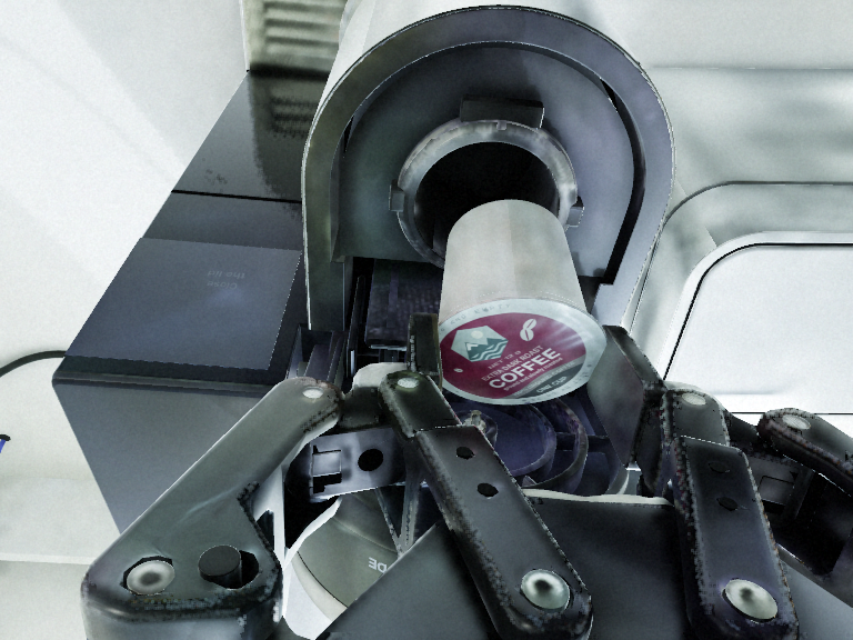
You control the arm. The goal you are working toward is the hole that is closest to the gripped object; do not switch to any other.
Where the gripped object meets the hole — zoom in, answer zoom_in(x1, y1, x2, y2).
zoom_in(340, 110, 710, 480)
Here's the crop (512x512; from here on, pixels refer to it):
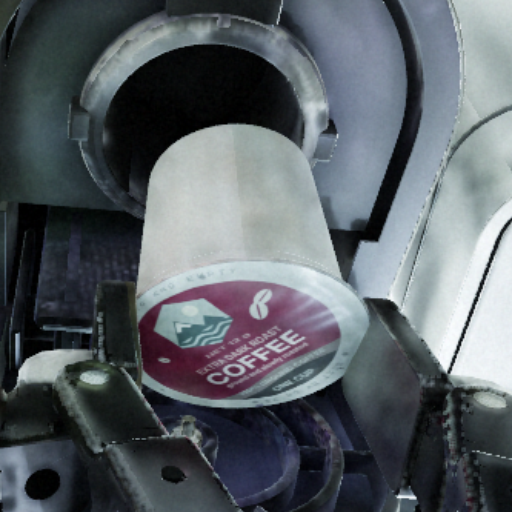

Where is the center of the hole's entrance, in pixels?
(203, 138)

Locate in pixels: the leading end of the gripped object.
(229, 184)

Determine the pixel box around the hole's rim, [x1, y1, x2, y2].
[104, 45, 304, 218]

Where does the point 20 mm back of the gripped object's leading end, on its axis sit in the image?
(234, 249)

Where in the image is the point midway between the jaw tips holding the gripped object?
(237, 326)

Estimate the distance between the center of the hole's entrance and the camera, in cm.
19.9 cm

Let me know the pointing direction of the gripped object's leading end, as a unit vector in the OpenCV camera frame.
[0.03, -0.78, 0.63]

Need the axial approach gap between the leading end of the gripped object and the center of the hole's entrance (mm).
6 mm

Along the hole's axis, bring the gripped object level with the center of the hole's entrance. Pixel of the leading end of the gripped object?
(227, 170)

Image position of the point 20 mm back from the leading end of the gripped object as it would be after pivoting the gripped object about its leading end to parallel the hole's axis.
(237, 238)

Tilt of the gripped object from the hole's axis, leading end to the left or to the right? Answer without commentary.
right

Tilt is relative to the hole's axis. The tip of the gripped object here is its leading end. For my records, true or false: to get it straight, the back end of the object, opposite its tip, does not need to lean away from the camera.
True

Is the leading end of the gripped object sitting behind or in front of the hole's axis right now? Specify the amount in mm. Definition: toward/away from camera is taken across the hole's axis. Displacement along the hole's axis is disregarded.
behind, 10 mm

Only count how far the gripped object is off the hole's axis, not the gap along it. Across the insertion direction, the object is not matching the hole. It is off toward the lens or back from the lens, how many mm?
Back from the lens, 10 mm.
